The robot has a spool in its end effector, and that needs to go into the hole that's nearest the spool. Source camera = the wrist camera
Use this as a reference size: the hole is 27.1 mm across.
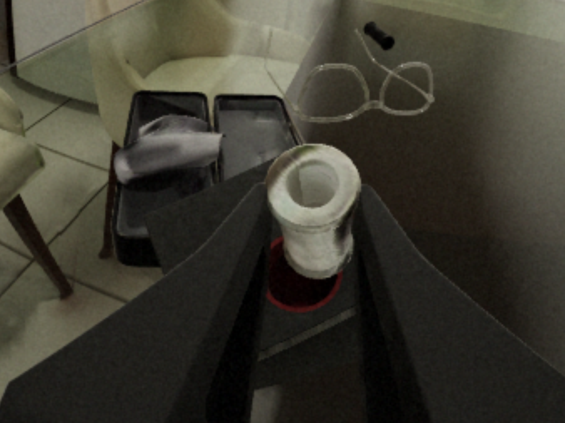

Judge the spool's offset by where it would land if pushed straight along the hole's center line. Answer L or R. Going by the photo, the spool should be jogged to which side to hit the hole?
L

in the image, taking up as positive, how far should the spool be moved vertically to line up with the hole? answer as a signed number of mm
-2.8 mm
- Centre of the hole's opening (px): (299, 271)
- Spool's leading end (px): (318, 246)
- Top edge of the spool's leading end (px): (318, 215)
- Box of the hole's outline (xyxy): [261, 236, 337, 307]

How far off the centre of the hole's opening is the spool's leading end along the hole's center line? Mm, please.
Can't tell exactly when looking along the axis: probably 13 to 32 mm. A look from the side would help.
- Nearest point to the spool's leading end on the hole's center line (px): (293, 255)
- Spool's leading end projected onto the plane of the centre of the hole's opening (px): (321, 263)
